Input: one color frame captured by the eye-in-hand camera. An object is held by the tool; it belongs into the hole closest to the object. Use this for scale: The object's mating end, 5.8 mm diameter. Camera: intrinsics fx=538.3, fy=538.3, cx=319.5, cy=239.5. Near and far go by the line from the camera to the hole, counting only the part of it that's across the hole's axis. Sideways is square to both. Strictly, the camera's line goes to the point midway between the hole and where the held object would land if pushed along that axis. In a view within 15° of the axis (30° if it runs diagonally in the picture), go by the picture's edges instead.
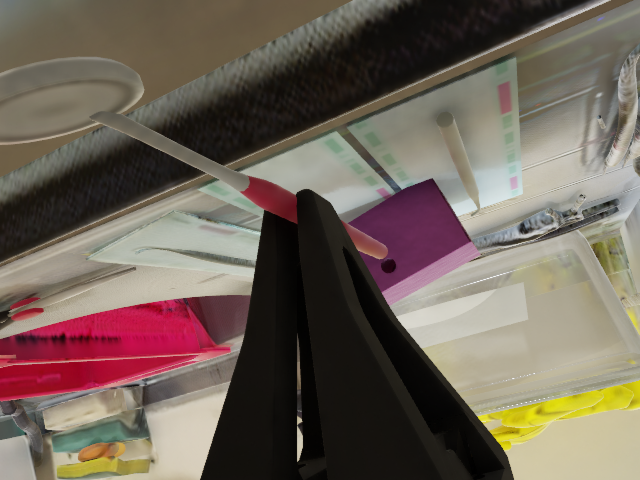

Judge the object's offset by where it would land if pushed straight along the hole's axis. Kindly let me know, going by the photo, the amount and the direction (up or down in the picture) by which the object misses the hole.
Up, 3.6 mm

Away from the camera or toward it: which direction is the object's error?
Toward the camera.

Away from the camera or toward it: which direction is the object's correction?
Away from the camera.

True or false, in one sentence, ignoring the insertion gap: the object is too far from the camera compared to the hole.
False, it is not too far from the camera.
